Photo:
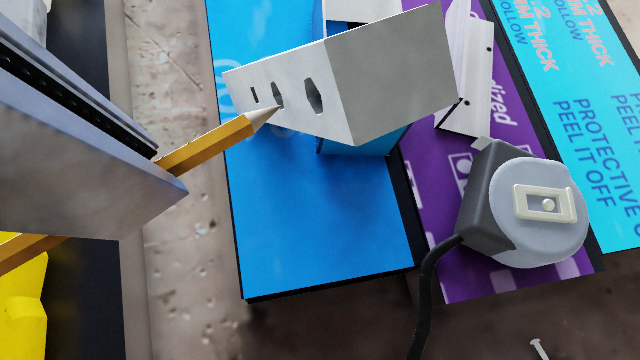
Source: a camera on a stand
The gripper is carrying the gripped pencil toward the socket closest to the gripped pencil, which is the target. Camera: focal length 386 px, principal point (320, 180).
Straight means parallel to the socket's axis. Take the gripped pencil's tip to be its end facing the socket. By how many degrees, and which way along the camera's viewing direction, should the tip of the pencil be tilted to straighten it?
4° toward the camera
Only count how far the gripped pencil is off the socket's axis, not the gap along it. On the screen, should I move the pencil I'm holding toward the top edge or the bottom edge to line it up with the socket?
top
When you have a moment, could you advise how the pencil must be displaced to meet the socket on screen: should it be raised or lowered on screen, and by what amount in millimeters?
Raised, 3 mm
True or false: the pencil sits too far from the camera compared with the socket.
False
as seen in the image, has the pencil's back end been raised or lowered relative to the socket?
it's been lowered.
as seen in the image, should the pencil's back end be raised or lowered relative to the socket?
it should be raised.
